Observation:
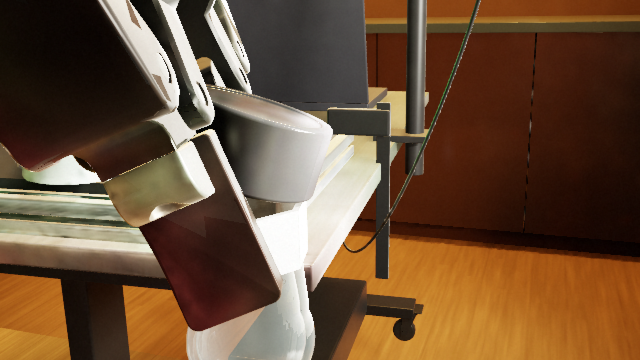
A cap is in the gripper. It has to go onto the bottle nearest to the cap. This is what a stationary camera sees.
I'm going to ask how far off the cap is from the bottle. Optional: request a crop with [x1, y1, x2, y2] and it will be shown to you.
[140, 70, 410, 340]
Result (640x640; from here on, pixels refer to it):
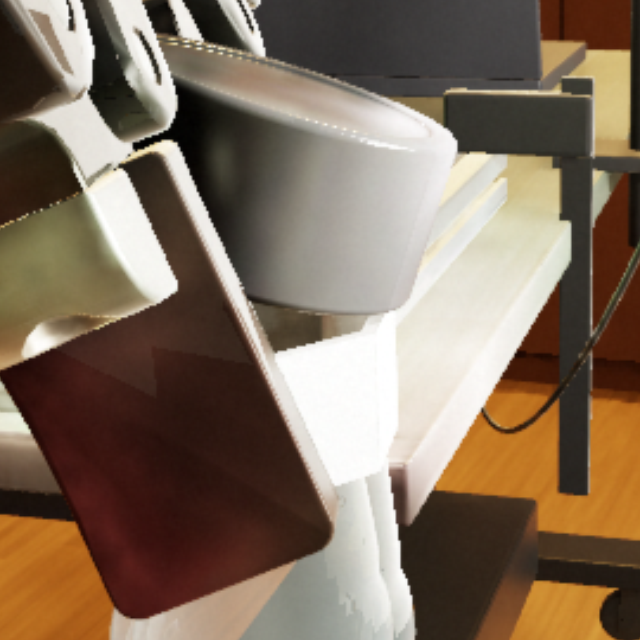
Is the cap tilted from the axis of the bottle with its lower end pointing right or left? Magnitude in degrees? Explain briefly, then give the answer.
Lower end at (235, 251)
10 mm back along its center line: (262, 154)
If it were straight, that would be at (229, 151)
The difference has a component of 32.6 px right
At about 10.41 px/mm, that's 32.6 / 10.41 = 3.1 mm
Its rear end leans asin(3.1 / 10) = 18° that way, so its lower end points left
=> 18° left
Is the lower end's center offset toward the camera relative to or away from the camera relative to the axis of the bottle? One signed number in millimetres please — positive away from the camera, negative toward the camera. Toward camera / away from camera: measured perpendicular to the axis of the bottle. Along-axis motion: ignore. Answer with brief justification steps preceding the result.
Lower end at (235, 251), bottle at (241, 311)
Gap along the axis ≈ 5.4 mm
Pushed straight on, it lands at (238, 304)
Its miss has a component of 7.9 px away from the camera
Scale that way ≈ 2.97 px/mm
Offset = 7.9 / 2.97 = 2.7 mm
=> 2.7
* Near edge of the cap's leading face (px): (238, 303)
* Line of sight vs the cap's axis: 76°
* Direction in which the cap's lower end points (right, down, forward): [-0.29, 0.93, 0.21]
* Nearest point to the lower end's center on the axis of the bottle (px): (238, 258)
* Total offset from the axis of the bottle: 2.7 mm
